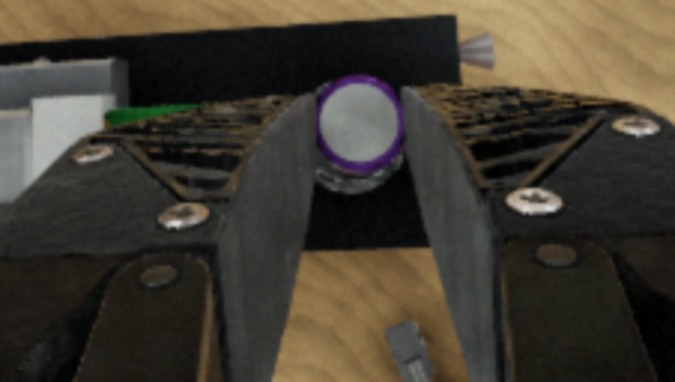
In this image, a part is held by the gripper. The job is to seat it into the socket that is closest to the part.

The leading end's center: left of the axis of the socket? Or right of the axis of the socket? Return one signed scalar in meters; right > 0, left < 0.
0.0021

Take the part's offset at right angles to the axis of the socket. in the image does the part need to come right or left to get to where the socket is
left

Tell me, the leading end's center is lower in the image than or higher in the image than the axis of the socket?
Higher

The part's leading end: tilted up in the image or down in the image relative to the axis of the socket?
Down

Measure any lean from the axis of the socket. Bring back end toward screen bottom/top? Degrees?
Toward screen bottom, 11°

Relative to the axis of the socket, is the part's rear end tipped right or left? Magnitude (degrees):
Left, 1 degree

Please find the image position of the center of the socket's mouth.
(350, 135)

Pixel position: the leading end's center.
(360, 129)

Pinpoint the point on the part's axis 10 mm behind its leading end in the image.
(358, 122)

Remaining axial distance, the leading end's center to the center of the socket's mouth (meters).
Hard to tell when looking along the axis: roughly 0.0000 to 0.0160 m. A side view would settle it.

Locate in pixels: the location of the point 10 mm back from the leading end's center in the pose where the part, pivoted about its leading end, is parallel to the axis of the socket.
(360, 132)

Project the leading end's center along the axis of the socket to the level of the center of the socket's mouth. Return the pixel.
(360, 128)

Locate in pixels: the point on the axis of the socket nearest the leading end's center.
(350, 136)
